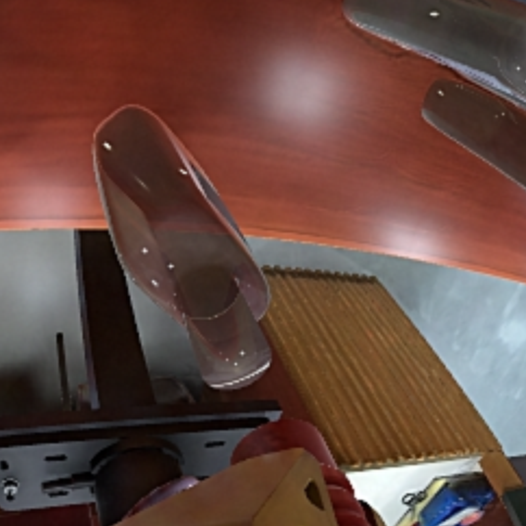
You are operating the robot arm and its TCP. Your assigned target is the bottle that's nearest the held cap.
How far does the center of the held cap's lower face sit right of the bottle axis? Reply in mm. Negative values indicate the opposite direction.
0.3

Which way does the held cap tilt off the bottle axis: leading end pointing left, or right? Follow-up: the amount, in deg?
Right, 1°

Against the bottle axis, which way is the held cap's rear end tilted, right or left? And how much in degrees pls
Left, 1°

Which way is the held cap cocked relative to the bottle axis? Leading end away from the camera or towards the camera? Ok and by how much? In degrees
Away, 8°

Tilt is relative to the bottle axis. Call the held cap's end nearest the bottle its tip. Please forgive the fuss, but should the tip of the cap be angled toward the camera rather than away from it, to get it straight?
Yes

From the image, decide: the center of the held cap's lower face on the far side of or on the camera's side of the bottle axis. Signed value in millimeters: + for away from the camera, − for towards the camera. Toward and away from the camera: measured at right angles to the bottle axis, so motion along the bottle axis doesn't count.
-0.4

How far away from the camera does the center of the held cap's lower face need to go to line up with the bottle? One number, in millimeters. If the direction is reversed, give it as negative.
0.4
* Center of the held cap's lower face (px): (276, 454)
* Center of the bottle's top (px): (236, 363)
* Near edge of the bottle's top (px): (225, 338)
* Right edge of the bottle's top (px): (270, 349)
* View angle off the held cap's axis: 49°
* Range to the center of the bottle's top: 12.9 cm
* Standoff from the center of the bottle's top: 29.6 mm
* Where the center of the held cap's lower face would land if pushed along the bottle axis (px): (237, 362)
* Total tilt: 8°
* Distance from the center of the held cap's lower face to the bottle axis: 0.5 mm
